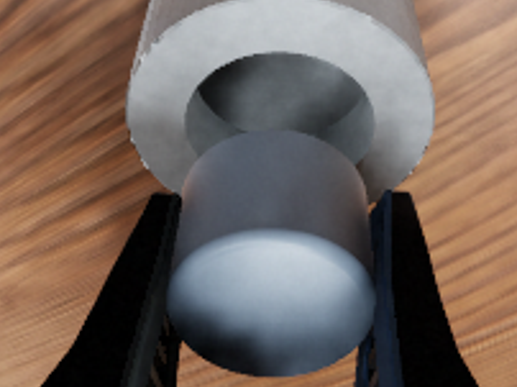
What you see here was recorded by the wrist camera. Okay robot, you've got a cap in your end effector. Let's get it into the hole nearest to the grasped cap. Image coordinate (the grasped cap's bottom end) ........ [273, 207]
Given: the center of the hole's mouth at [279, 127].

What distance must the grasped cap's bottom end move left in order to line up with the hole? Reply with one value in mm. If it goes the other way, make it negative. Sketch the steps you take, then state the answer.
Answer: Leading end at [273, 207], hole at [279, 127]
Gap along the axis ≈ 20.6 mm
Pushed straight in, it lands at [276, 126]
Its miss has a component of 3.7 px left
Scale that way ≈ 5.2 px/mm
Offset = 3.7 / 5.2 = 0.7 mm
Answer: -0.7
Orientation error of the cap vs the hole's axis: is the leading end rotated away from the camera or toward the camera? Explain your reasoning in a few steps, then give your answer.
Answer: If it were straight, the cap would be seen about 49° from end-on
It's seen about 38° from end-on
Its rear end leans 49 - 38 = 11° toward the camera, so its leading end points away from the camera
Answer: away
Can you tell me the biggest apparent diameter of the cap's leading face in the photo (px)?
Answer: 185 px
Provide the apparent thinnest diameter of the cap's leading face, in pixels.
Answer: 144 px
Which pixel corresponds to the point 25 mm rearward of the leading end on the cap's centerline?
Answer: [271, 310]
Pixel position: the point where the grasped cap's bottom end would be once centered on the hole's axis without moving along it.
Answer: [278, 208]
